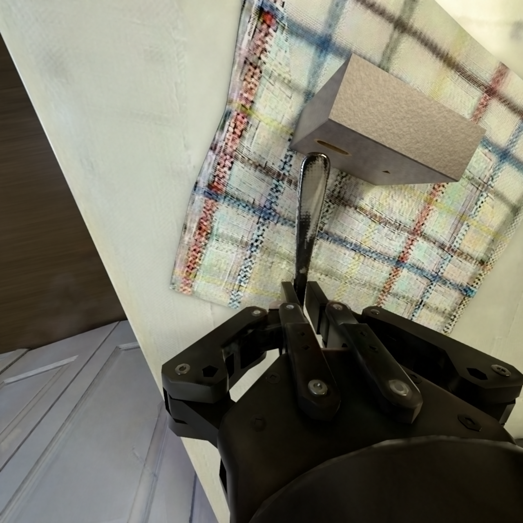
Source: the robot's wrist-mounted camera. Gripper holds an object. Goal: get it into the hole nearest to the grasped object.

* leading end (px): (317, 151)
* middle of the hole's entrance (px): (332, 147)
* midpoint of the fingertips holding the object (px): (298, 292)
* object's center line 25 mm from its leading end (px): (311, 195)
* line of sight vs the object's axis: 85 deg
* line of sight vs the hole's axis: 73 deg
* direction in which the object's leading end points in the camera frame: [0.06, -0.93, -0.37]
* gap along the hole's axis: 4 mm
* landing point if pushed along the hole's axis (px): (319, 144)
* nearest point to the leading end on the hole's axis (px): (330, 155)

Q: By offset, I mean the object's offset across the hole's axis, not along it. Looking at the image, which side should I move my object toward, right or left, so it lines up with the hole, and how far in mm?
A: Right, 8 mm

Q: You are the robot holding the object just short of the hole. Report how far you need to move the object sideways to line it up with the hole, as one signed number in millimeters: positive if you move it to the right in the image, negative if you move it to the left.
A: +8 mm

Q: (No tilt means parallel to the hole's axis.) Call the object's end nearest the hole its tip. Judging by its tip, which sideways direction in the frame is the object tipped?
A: Left

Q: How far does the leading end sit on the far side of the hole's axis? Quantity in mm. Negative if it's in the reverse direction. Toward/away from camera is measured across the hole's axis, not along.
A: +2

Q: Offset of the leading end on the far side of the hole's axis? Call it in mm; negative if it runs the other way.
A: +2

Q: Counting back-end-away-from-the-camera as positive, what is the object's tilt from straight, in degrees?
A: 10 degrees

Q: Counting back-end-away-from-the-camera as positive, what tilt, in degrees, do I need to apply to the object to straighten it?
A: -10 degrees
